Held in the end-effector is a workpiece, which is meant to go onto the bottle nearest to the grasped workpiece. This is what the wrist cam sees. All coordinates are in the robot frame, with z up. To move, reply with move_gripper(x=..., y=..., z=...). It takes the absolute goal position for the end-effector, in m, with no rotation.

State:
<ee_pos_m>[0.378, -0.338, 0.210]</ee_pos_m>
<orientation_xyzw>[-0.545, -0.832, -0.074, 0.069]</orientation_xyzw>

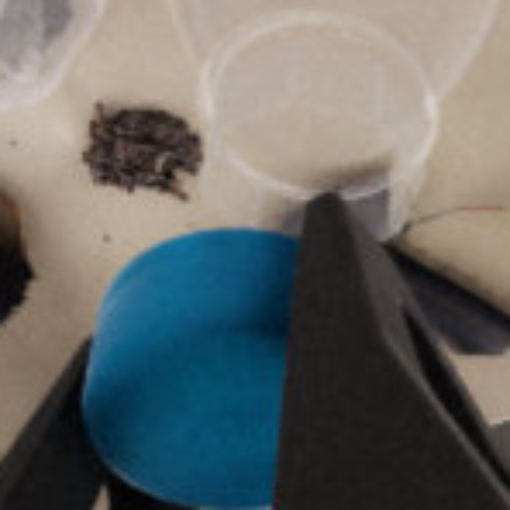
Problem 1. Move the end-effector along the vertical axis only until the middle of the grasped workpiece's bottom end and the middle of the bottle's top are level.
move_gripper(x=0.378, y=-0.338, z=0.197)

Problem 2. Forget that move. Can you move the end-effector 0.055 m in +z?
move_gripper(x=0.378, y=-0.338, z=0.265)
